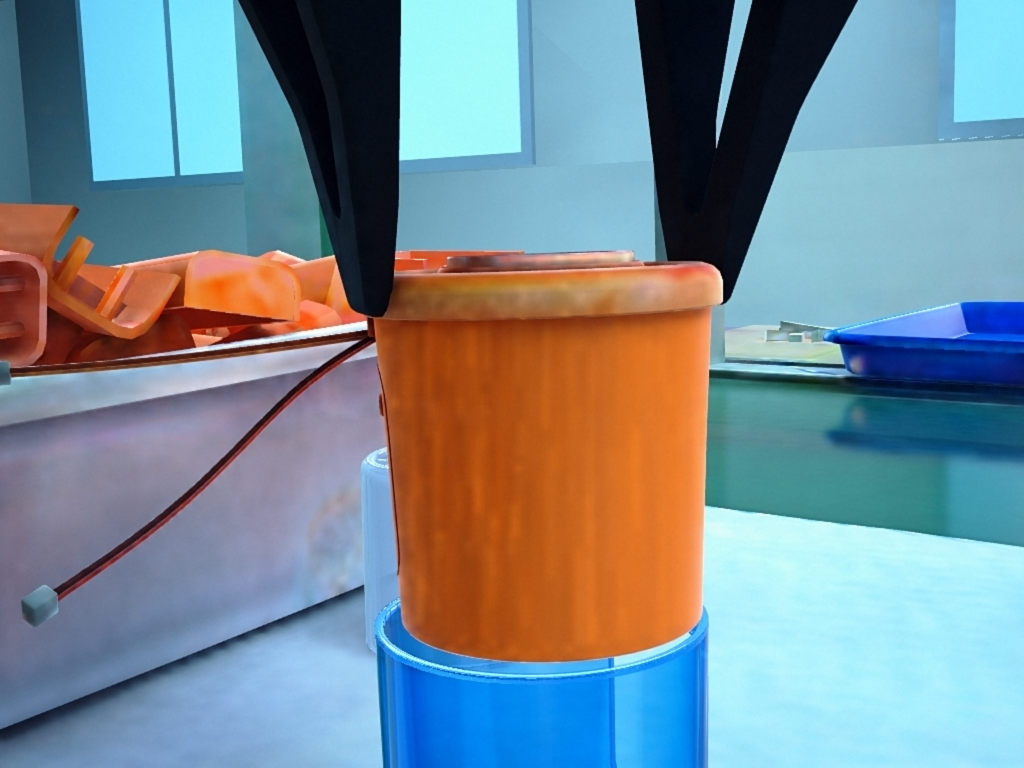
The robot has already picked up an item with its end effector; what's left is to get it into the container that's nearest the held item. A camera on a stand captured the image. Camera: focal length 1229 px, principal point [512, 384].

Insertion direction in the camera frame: [0.03, 0.99, 0.14]
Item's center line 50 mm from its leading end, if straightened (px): [543, 311]
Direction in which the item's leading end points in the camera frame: [0.03, 0.99, 0.11]
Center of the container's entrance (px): [540, 615]
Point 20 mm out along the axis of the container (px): [537, 499]
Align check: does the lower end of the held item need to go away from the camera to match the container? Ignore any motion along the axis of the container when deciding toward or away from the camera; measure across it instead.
Yes
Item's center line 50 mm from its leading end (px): [541, 311]
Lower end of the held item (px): [551, 613]
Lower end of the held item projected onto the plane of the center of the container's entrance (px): [551, 622]
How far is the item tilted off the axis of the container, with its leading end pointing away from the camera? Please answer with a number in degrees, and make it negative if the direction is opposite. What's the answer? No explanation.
-1.4
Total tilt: 1.4°
